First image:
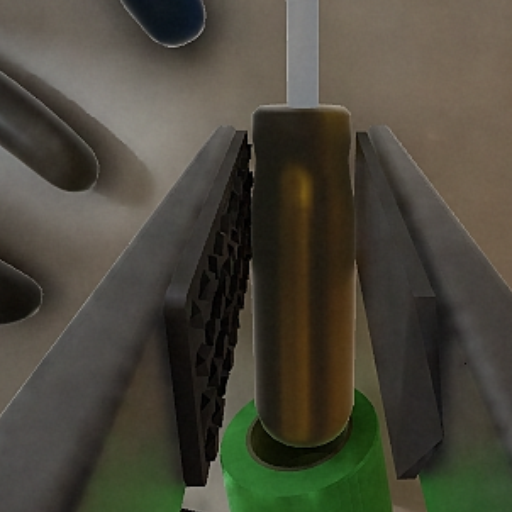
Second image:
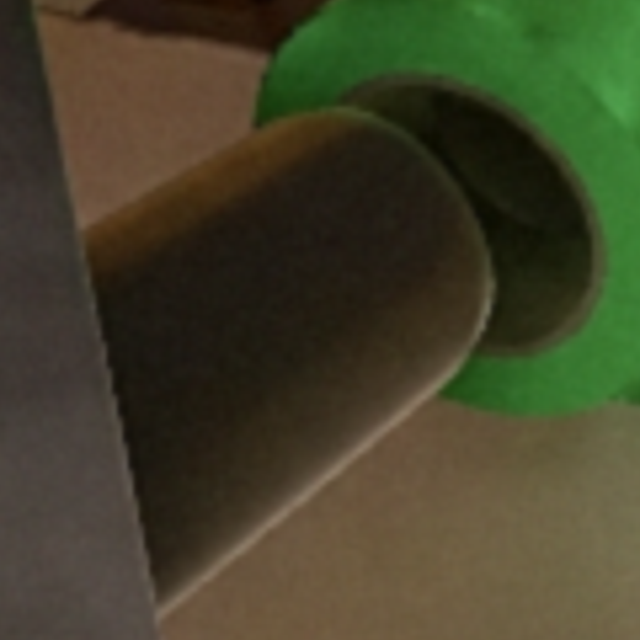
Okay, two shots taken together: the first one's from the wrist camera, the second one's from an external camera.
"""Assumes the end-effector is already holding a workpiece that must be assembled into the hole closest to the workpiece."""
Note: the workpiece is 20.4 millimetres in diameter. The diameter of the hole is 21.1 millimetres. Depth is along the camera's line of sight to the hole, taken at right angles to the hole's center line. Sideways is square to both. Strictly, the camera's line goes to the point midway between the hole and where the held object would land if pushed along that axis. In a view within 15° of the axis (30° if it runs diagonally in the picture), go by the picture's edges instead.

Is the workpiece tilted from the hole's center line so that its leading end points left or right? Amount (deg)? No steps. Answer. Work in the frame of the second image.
right, 8 deg

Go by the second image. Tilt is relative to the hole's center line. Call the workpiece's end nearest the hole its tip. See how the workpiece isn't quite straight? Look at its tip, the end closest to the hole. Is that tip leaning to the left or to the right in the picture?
Right
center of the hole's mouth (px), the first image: (299, 428)
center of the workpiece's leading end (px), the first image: (304, 419)
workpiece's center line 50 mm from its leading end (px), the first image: (302, 185)
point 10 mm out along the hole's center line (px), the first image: (291, 383)
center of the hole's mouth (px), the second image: (454, 219)
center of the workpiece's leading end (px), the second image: (400, 220)
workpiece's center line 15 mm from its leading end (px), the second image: (237, 333)
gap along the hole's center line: 3.2 mm
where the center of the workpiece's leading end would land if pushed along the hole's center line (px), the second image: (424, 196)
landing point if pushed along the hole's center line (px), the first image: (306, 433)
